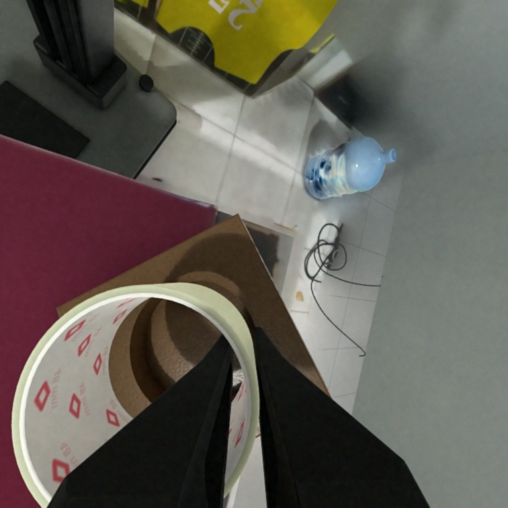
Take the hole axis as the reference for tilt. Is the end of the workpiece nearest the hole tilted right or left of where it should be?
left
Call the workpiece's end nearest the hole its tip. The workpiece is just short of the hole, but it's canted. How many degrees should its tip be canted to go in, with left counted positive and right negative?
-9°
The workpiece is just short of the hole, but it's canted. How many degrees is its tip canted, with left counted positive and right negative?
+9°
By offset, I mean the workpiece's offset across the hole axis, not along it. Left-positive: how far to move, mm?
2.0 mm
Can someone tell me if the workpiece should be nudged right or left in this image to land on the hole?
It should be nudged left.
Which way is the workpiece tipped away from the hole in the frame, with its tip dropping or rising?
rising
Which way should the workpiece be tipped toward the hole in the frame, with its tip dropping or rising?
dropping
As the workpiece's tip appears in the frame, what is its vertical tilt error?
Tip tilted up
